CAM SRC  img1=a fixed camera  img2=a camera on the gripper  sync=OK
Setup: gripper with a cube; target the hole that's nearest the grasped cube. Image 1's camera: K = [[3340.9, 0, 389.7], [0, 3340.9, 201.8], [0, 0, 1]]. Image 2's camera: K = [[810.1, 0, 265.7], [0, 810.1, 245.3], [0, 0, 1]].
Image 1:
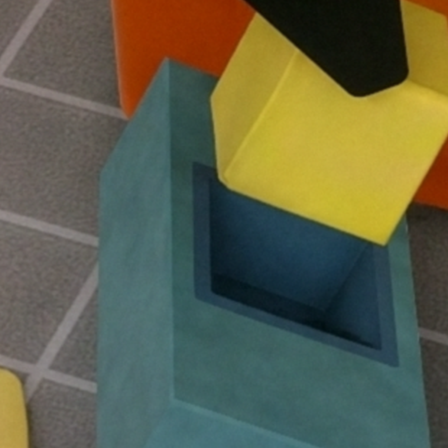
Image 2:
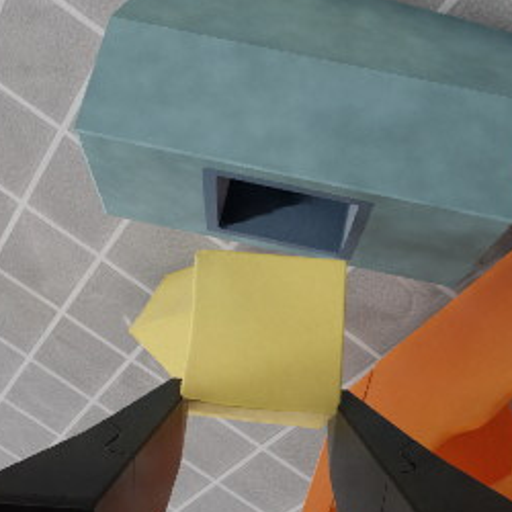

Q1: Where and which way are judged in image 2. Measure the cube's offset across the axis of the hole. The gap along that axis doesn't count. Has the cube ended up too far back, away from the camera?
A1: No

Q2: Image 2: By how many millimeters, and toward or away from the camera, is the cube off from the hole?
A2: 9.5 mm toward the camera.

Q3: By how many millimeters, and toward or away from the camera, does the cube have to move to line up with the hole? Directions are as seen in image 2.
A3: 9.5 mm away from the camera.

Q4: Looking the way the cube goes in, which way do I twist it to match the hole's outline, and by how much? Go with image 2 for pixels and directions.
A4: Counterclockwise, 1.6°

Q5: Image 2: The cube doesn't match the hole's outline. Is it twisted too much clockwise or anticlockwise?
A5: clockwise

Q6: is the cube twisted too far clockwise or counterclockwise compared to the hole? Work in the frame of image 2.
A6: clockwise

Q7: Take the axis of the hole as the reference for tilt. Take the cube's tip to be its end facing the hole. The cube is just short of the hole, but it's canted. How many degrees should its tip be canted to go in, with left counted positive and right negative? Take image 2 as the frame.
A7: -8.4°

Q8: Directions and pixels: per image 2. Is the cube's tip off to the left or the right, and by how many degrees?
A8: The left, 8.4°

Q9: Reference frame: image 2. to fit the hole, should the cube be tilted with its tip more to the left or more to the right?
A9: right

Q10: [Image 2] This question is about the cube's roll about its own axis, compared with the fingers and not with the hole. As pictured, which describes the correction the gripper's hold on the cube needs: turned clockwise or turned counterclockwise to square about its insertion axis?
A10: It needs to be turned counterclockwise.

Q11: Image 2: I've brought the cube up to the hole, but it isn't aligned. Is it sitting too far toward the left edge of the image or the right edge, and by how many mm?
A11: The left edge, 0.8 mm

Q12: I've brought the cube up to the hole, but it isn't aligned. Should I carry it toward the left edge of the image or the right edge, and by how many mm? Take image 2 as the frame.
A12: The right edge, 0.8 mm

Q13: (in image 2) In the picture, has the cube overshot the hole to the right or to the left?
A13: It has overshot to the left.
